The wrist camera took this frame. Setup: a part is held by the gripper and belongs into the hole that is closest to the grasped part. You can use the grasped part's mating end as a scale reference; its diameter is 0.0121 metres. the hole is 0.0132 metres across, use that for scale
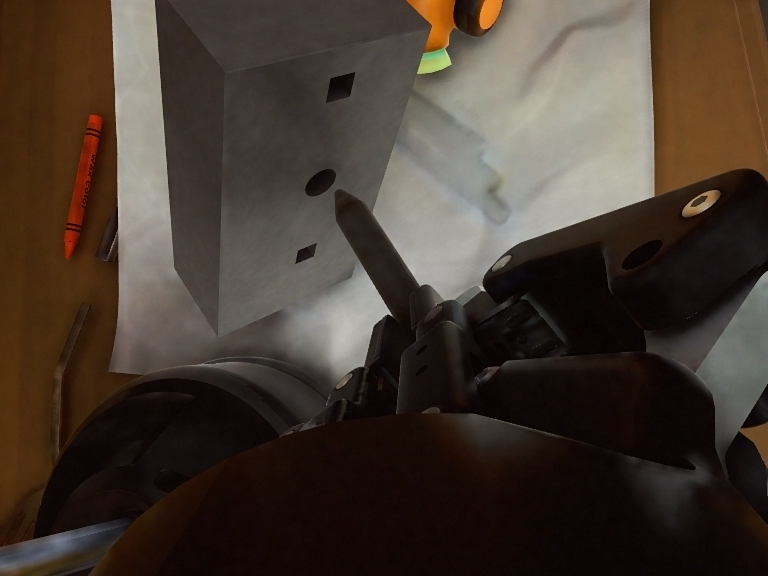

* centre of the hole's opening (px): (320, 182)
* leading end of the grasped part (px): (338, 191)
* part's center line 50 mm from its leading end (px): (400, 291)
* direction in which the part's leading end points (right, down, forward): [-0.43, -0.71, 0.56]
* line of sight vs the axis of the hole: 58 degrees
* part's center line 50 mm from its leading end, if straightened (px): (421, 294)
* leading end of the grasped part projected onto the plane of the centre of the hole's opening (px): (325, 175)
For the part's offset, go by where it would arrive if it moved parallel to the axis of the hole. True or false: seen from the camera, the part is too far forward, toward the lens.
True
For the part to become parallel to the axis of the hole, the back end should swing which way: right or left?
right
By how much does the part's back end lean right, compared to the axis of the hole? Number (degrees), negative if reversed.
-5
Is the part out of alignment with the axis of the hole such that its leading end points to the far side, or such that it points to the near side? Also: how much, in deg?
far side, 13 degrees
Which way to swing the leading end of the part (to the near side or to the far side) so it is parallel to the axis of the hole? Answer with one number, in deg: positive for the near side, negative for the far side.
13
